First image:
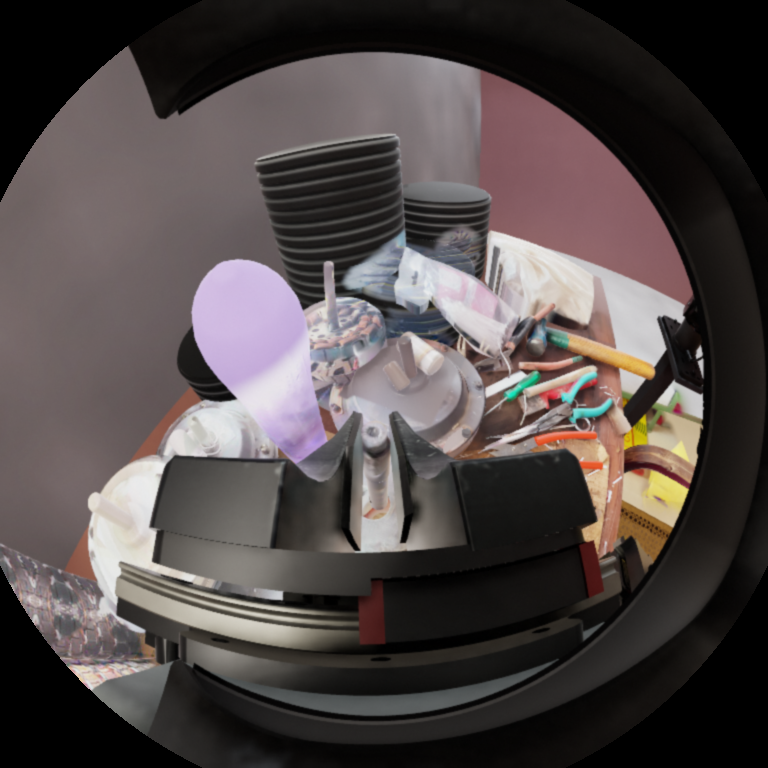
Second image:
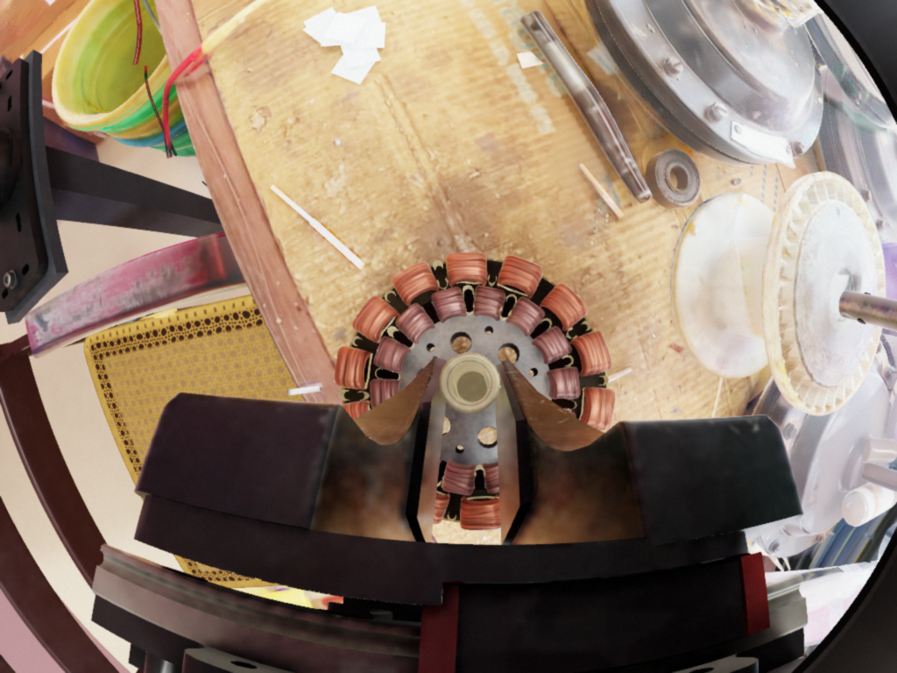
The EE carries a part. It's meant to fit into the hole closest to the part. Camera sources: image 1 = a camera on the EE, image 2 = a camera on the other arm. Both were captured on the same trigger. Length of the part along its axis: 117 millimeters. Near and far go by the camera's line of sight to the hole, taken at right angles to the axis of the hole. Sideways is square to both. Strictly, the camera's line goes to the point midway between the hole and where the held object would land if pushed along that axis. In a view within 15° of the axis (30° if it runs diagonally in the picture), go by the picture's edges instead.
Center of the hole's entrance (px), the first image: (373, 503)
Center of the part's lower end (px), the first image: (378, 502)
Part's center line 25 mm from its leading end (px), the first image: (378, 492)
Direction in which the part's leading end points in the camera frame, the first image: [0.00, 0.63, 0.78]
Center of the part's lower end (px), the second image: (845, 303)
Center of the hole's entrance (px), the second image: (842, 295)
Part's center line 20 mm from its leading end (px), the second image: (874, 310)
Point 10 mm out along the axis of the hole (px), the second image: (857, 297)
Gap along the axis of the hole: 3 mm
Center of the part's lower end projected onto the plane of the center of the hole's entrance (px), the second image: (840, 303)
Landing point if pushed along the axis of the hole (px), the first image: (379, 503)

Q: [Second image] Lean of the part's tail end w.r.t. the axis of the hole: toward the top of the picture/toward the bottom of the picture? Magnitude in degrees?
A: 3.5° down

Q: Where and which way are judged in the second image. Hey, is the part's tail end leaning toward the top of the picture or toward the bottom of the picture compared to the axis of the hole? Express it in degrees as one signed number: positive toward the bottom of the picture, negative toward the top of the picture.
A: 3.5

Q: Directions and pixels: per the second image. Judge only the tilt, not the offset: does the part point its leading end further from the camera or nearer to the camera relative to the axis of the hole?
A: Further

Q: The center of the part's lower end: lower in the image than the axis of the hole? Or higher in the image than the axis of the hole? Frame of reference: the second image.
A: Lower

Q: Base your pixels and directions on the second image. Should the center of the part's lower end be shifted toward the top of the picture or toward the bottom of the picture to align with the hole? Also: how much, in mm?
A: 4 mm up

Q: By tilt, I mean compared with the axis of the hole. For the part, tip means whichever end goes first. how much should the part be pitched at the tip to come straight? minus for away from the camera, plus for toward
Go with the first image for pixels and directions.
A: +1.8°

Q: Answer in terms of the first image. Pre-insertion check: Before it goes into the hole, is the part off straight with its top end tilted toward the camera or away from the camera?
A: Its top end is tilted 1.8° toward the camera.
